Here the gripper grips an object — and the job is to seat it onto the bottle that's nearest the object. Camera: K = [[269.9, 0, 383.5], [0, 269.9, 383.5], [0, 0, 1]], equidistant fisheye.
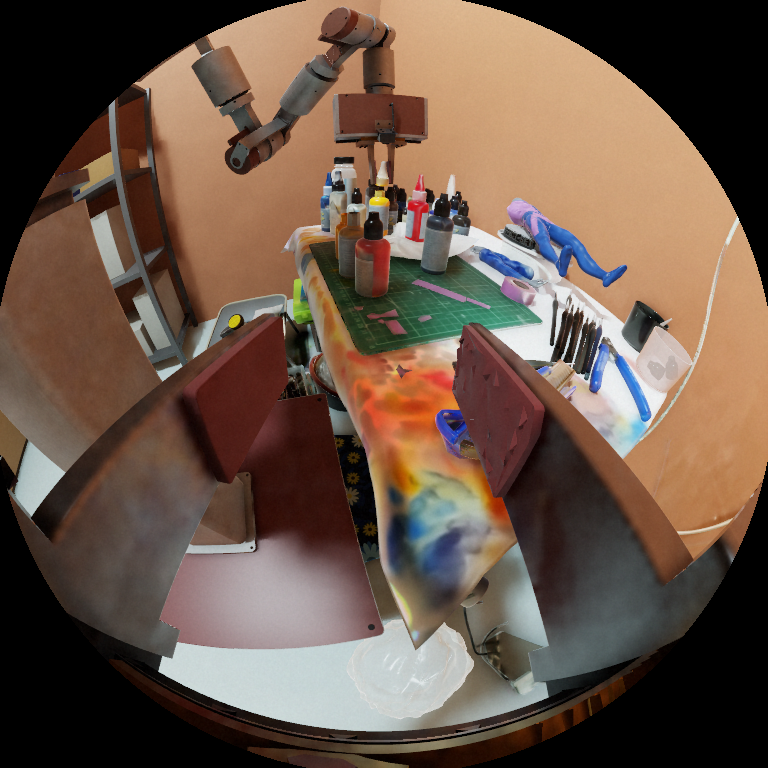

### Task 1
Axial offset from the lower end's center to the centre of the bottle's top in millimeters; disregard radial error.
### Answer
10.3 mm
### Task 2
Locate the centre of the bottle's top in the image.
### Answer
(380, 190)
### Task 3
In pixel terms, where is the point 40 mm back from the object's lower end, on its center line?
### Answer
(383, 164)
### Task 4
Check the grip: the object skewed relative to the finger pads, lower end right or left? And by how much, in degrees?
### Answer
left, 3 degrees
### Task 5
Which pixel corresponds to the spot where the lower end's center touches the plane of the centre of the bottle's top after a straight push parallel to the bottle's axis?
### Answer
(381, 190)
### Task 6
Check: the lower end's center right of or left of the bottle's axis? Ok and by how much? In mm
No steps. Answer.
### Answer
right, 2.4 mm
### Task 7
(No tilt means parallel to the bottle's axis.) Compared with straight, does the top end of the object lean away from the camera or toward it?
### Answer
toward
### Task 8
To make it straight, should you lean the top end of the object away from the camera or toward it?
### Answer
away
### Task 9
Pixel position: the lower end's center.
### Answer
(381, 184)
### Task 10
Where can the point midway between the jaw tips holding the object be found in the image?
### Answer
(381, 183)
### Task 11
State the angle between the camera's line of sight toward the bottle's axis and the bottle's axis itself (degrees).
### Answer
84 degrees
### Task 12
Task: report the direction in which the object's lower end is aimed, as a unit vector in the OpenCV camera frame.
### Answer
[-0.09, 0.55, 0.83]
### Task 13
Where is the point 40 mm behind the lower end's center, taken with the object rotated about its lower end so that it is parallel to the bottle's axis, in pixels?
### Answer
(383, 163)
